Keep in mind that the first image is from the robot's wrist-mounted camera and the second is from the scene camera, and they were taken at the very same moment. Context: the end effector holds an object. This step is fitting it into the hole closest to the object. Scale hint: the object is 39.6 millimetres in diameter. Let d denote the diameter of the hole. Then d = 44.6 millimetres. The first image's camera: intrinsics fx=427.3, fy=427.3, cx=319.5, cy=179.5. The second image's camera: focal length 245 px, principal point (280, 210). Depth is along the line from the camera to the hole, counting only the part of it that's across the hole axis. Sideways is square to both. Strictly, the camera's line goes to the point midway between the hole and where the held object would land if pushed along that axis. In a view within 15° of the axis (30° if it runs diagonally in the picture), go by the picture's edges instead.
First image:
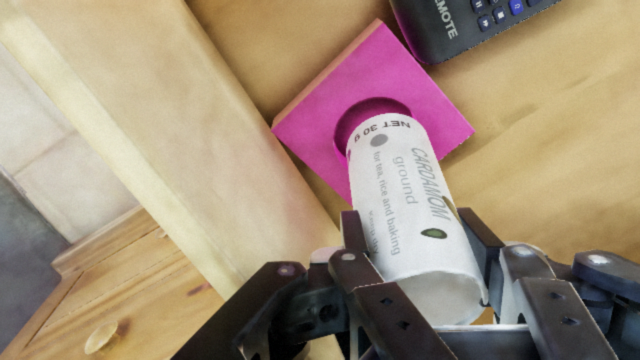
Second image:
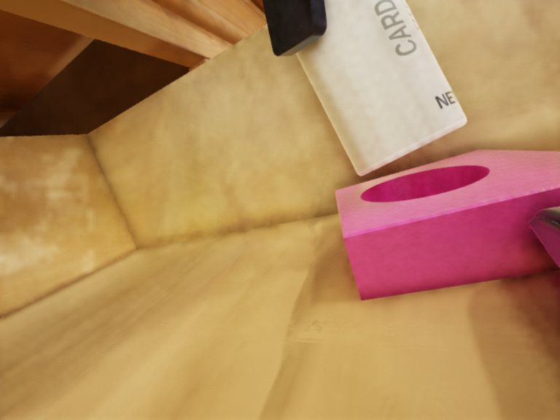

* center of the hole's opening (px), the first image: (376, 139)
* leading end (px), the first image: (386, 147)
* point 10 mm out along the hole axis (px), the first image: (379, 146)
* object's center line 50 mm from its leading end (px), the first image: (405, 221)
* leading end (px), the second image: (408, 152)
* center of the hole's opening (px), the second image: (417, 183)
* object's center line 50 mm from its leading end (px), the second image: (348, 37)
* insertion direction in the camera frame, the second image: [0.31, 0.93, 0.18]
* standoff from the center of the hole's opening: 13 mm
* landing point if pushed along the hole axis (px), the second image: (415, 185)
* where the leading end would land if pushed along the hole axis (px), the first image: (382, 138)
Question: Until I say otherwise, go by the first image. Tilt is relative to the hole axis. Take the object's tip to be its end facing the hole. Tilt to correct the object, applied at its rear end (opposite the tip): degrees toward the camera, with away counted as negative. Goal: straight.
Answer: 14°
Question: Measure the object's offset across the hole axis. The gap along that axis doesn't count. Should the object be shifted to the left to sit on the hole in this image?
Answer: Yes
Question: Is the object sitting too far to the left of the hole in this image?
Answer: No
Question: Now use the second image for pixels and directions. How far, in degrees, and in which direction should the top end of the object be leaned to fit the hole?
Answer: 13° to the right
